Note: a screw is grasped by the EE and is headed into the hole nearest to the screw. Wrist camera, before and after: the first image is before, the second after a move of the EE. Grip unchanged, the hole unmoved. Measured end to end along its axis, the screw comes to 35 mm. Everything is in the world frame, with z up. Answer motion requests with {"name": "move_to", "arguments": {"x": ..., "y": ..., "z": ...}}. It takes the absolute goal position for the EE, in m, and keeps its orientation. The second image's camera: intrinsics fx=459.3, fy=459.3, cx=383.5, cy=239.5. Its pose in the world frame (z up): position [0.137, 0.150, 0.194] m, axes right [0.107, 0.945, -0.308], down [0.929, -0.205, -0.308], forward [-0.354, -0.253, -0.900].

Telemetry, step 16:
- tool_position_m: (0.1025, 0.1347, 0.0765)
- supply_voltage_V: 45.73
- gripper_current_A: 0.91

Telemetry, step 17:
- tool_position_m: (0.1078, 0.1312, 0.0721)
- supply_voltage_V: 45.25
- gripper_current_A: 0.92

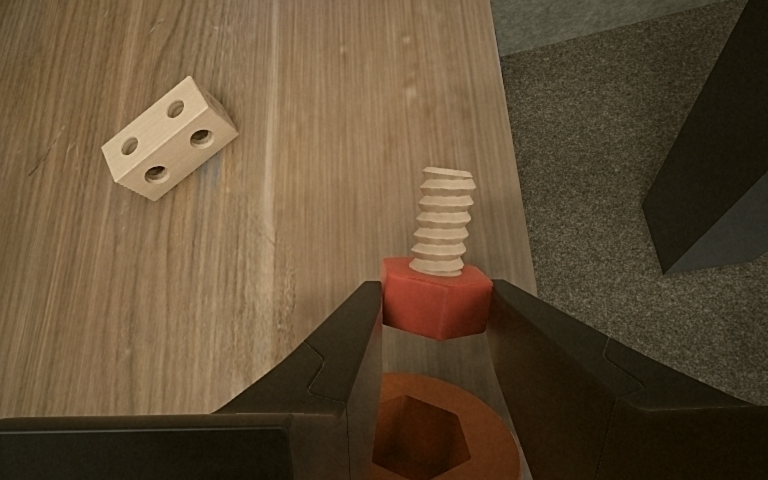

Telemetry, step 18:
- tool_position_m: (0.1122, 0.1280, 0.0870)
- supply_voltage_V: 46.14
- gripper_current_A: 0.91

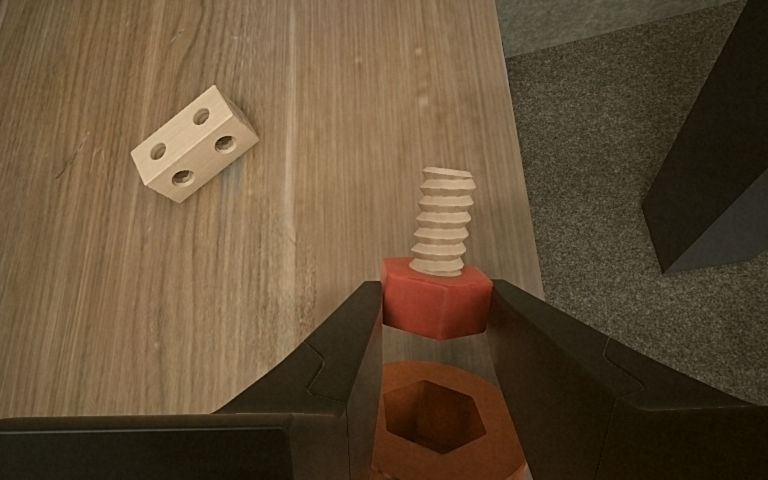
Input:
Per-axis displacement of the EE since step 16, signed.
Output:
(0.0097, -0.0067, 0.0105)
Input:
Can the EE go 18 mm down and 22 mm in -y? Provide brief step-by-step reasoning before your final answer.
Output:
Now at (0.1122, 0.1280, 0.0870)
Move by (0.0000, -0.0220, -0.0180)
x: 0.1122 + 0.0000 = 0.1122
y: 0.1280 - 0.0220 = 0.1060
z: 0.0870 - 0.0180 = 0.0690
=> {"name": "move_to", "arguments": {"x": 0.1122, "y": 0.1060, "z": 0.0690}}
